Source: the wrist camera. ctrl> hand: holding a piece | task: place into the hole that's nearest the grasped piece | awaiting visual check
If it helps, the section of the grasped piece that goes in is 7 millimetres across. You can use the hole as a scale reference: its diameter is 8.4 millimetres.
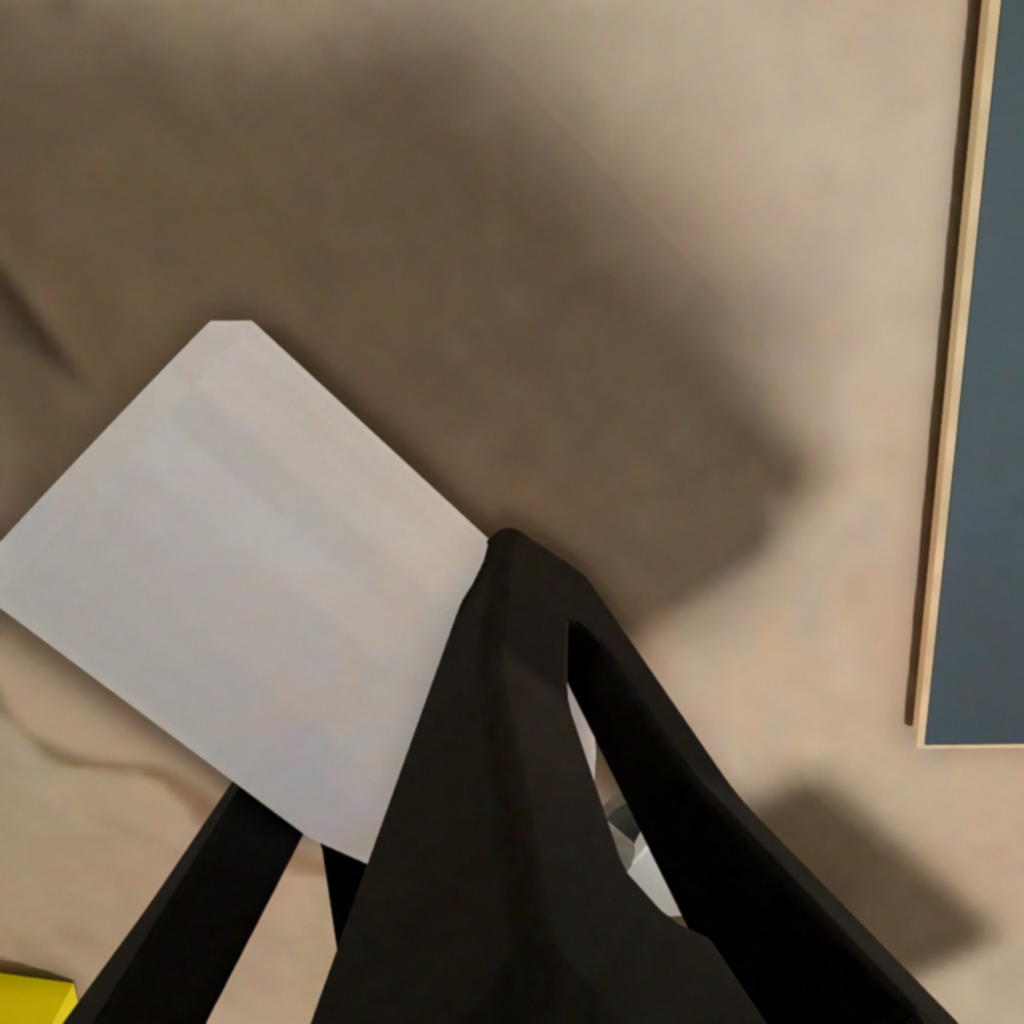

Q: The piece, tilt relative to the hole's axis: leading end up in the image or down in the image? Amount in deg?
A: 0°

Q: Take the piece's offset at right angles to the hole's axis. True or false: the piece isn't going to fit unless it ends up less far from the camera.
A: False

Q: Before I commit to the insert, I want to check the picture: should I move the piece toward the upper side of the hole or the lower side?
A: Move it toward the upper side in the picture.

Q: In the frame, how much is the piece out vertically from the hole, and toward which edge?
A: 3.8 mm, toward the bottom edge
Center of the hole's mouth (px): [620, 829]
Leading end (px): [614, 862]
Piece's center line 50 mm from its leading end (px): [327, 624]
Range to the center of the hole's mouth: 14.9 cm
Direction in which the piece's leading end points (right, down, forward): [0.69, 0.65, 0.30]

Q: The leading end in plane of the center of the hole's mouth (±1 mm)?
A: Yes
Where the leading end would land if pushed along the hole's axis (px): [616, 865]
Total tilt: 0°
